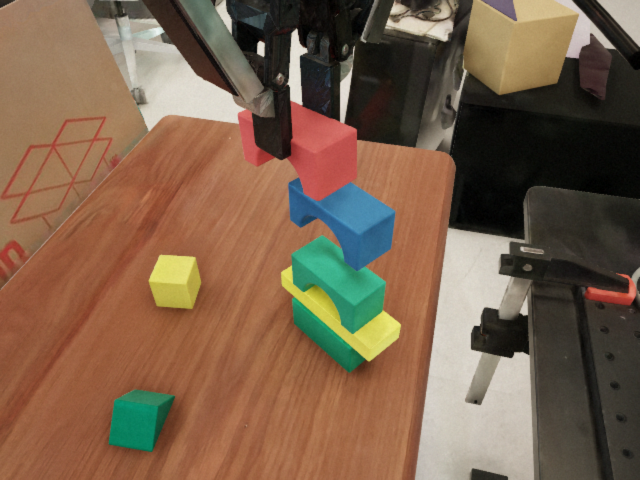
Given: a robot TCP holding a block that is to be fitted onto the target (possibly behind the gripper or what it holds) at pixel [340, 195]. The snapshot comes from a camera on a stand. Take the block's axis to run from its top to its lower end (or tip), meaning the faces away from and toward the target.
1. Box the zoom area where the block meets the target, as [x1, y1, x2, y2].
[130, 50, 450, 370]
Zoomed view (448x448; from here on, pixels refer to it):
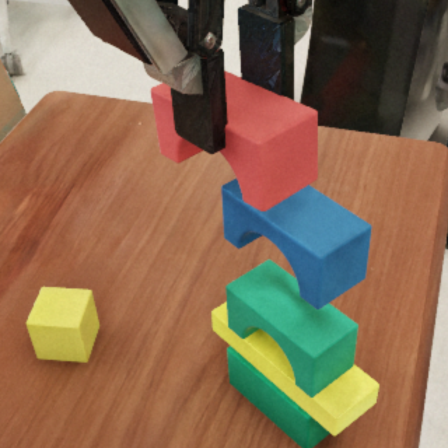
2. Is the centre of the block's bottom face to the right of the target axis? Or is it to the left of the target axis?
left
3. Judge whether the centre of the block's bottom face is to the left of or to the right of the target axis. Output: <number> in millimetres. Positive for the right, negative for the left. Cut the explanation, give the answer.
-22.7
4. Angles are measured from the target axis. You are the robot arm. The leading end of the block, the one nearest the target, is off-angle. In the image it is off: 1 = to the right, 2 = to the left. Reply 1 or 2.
1
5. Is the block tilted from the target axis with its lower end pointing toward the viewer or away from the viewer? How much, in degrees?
toward, 2.5°
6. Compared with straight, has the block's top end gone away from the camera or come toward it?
Away
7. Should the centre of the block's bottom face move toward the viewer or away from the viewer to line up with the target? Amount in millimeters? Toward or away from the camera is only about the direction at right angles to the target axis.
toward, 1.1 mm
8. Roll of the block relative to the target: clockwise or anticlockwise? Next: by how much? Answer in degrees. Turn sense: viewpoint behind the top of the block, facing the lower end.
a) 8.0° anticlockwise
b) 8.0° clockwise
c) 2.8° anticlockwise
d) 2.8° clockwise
c
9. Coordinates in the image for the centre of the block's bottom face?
(236, 166)
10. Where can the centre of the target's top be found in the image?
(294, 204)
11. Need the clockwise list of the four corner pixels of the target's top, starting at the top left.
(219, 185), (270, 158), (374, 224), (321, 257)
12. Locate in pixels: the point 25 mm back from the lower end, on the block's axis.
(232, 109)
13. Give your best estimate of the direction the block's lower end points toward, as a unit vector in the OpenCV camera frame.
[0.04, 0.76, 0.65]
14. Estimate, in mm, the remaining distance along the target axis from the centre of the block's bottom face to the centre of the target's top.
17.7 mm
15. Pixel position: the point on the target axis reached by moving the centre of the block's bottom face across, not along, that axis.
(295, 168)
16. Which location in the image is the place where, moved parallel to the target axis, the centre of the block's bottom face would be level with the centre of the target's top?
(238, 202)
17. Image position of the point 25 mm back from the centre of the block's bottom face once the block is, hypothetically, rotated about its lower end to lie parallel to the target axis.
(234, 110)
